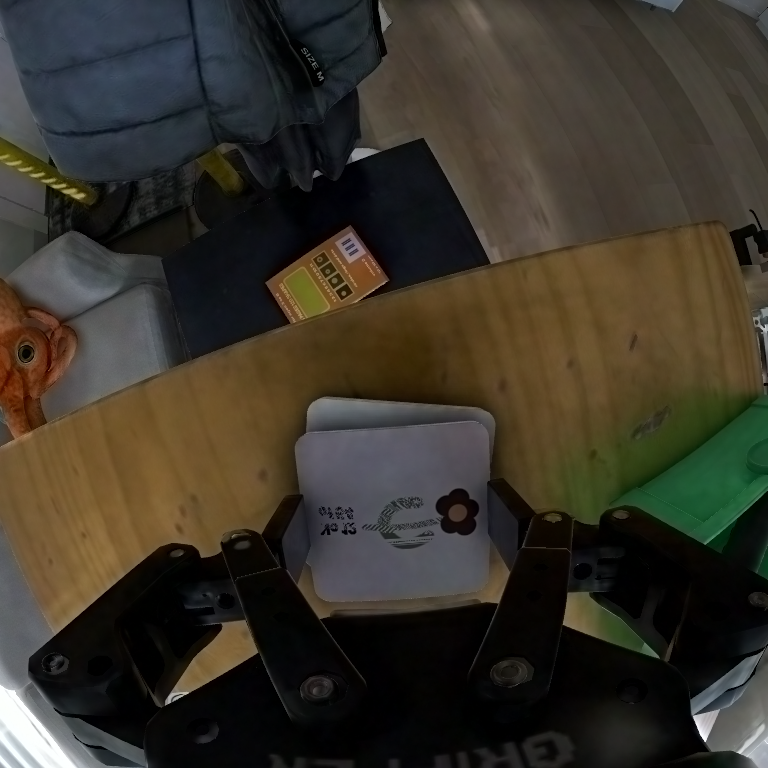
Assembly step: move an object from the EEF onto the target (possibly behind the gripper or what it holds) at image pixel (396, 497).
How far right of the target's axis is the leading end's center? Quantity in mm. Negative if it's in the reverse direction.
0

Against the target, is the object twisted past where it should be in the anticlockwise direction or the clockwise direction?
anticlockwise

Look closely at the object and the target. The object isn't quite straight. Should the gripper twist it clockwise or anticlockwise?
clockwise

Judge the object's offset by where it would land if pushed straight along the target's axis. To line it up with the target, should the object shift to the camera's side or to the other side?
the camera's side

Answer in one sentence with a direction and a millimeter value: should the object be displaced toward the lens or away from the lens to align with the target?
It should be displaced 8 mm toward the lens.

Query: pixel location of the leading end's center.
[397, 518]

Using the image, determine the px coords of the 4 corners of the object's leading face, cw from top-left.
[295, 432], [485, 419], [486, 584], [318, 596]

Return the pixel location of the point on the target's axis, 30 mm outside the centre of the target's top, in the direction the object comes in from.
[397, 529]

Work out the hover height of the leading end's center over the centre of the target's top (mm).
2 mm

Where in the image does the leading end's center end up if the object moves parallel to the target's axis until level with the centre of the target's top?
[396, 515]
